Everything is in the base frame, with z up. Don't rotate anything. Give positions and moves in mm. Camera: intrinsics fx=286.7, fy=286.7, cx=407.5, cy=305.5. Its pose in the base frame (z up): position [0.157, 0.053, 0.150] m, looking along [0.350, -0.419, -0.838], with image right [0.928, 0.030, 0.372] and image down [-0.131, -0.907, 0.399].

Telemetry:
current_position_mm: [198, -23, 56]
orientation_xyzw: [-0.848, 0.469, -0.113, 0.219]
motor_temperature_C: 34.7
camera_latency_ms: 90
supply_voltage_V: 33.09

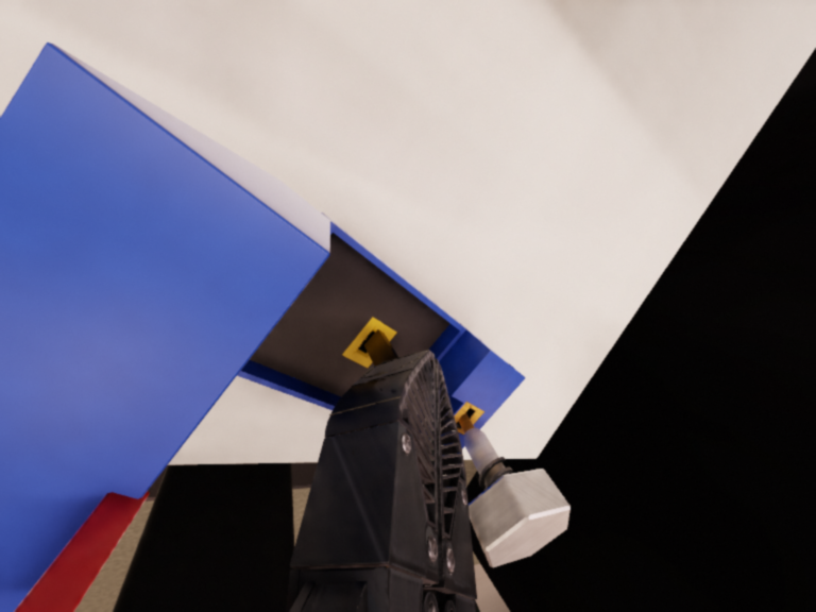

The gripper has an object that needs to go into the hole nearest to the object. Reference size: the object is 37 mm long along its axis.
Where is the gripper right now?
[198, -23, 56]
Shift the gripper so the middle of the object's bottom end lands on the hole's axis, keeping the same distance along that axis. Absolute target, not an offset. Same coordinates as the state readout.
[196, -26, 56]
